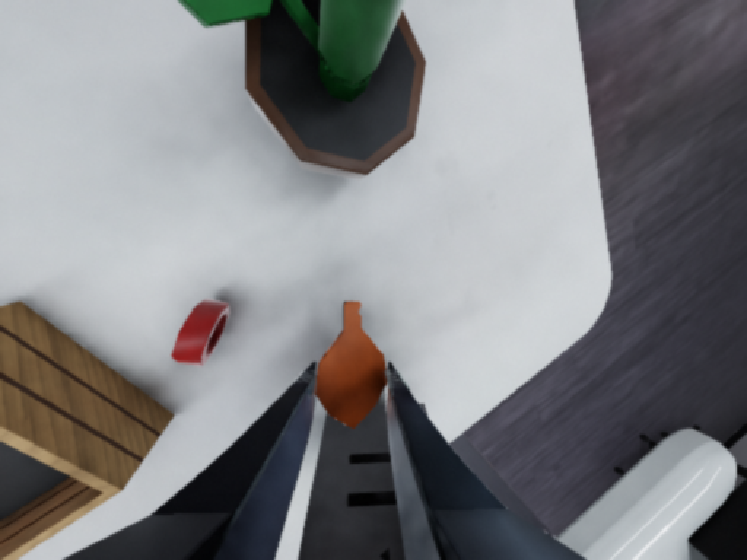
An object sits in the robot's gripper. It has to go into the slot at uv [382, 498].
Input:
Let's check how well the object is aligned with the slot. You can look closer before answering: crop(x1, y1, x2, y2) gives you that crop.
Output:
crop(240, 260, 520, 540)
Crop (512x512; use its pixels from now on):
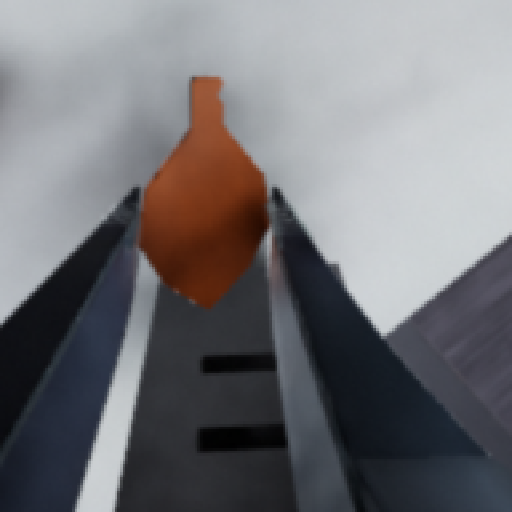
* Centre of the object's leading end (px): (207, 306)
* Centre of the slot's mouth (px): (261, 436)
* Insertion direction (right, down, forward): [0.01, 0.96, 0.27]
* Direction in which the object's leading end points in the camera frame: [0.01, 1.00, 0.02]
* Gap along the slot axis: 28.3 mm
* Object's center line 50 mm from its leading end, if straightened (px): (200, 125)
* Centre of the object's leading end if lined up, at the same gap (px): (262, 349)
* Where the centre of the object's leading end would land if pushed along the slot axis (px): (211, 389)
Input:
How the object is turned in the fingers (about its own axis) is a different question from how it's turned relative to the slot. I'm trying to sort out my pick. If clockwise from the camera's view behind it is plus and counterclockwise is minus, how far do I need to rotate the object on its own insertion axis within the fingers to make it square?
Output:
18°
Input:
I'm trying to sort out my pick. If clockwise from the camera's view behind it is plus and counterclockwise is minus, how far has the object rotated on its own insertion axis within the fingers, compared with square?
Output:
-18°
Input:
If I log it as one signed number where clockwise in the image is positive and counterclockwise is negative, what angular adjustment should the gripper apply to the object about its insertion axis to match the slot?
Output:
17°
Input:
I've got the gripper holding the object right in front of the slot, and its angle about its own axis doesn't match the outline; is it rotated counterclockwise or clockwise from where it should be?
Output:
It's rotated 17° counterclockwise from where it should be.
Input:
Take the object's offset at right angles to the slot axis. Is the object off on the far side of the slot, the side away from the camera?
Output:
Yes
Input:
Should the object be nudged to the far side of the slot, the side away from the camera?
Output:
No
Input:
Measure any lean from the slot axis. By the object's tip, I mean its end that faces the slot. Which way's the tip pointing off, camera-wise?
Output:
Toward the camera.
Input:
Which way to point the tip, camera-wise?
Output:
Away from the camera.
